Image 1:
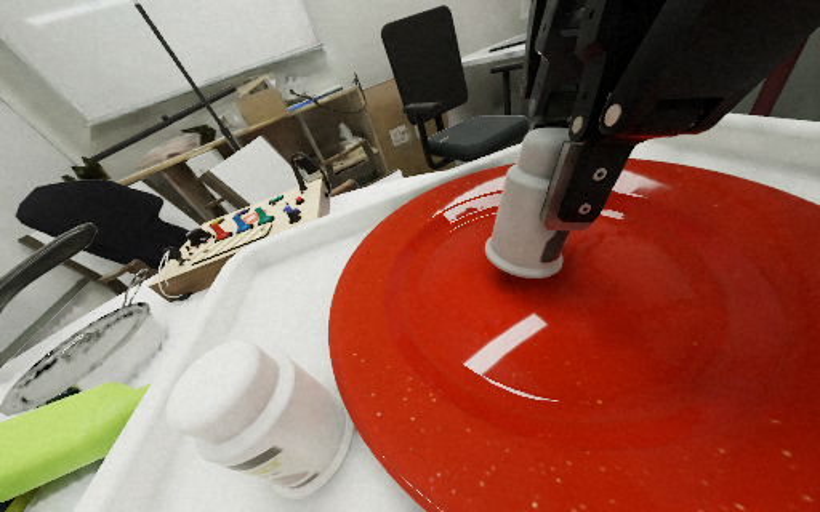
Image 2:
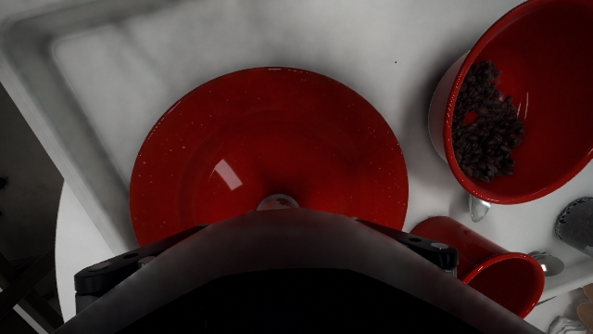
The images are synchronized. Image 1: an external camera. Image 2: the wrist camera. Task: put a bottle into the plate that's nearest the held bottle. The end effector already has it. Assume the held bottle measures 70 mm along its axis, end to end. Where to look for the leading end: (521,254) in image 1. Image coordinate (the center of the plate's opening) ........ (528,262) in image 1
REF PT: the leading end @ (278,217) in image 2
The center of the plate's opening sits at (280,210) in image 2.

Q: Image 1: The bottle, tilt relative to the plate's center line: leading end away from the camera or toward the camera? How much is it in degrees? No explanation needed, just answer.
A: Toward, 6°
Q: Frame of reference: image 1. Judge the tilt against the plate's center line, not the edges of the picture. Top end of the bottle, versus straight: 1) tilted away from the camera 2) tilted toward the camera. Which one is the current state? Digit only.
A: 1
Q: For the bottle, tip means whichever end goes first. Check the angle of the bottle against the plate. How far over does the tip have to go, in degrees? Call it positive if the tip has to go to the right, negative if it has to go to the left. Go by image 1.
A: +14°
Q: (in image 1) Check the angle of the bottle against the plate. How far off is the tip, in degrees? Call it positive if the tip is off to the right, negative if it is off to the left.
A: -14°
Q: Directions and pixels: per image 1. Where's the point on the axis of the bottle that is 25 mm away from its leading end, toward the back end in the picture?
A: (532,219)
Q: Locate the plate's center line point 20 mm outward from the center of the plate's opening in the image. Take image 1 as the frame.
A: (528,237)
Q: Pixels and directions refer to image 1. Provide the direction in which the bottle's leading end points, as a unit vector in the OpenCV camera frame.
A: [0.02, 0.78, 0.62]
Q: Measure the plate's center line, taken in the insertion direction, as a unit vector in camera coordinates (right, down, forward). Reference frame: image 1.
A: [0.28, 0.74, 0.61]
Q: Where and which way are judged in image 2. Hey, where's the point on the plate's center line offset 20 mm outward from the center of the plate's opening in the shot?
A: (281,221)
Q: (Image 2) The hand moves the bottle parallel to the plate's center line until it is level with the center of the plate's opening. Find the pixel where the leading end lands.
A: (278,214)
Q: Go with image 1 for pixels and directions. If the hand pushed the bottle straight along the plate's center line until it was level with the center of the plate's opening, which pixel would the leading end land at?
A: (521,261)
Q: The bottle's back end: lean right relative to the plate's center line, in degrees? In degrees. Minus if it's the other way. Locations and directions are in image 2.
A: -1
